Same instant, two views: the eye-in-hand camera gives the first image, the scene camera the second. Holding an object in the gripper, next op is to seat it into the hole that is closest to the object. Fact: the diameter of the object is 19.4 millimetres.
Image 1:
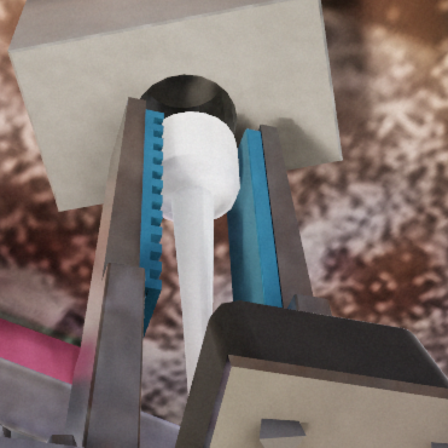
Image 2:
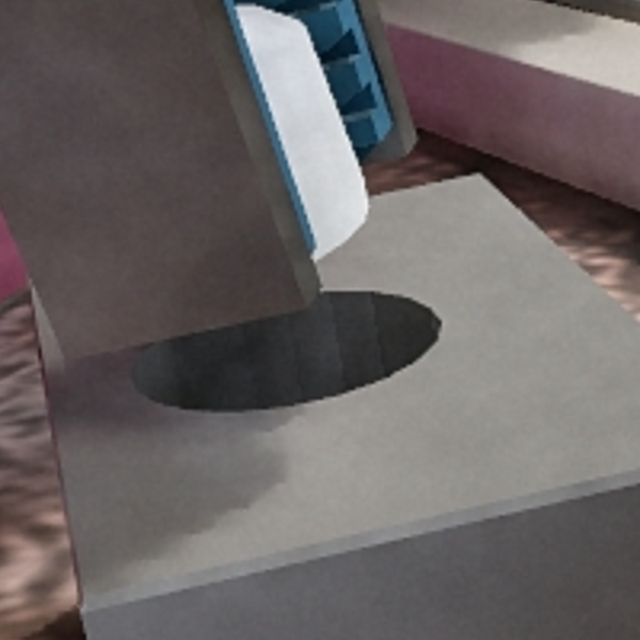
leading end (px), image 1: (190, 147)
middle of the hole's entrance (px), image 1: (185, 121)
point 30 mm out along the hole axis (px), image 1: (188, 198)
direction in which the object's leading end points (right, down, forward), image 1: [-0.05, -0.61, 0.79]
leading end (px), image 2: (238, 251)
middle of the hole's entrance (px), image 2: (285, 347)
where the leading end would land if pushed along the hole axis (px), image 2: (258, 355)
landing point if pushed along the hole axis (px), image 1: (189, 128)

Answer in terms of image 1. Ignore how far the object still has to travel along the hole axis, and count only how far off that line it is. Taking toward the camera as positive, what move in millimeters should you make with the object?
2 mm

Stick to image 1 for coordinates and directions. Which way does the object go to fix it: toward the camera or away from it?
Toward the camera, 2 mm.

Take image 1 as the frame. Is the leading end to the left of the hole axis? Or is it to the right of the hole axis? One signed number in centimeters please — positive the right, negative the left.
0.1

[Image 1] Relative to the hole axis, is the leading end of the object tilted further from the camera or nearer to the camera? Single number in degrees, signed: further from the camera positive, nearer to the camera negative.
-10

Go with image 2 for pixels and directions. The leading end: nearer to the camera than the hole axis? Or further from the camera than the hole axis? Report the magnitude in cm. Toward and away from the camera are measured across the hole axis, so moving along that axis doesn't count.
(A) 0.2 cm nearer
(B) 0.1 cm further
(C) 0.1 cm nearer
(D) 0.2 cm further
C

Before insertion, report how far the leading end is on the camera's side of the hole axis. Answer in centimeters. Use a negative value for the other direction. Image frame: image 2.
0.1

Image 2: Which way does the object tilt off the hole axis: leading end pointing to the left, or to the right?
right

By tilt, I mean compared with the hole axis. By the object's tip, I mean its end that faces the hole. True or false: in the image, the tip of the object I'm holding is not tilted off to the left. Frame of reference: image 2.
True

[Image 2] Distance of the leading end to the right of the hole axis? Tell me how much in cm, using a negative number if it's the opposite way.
-0.2
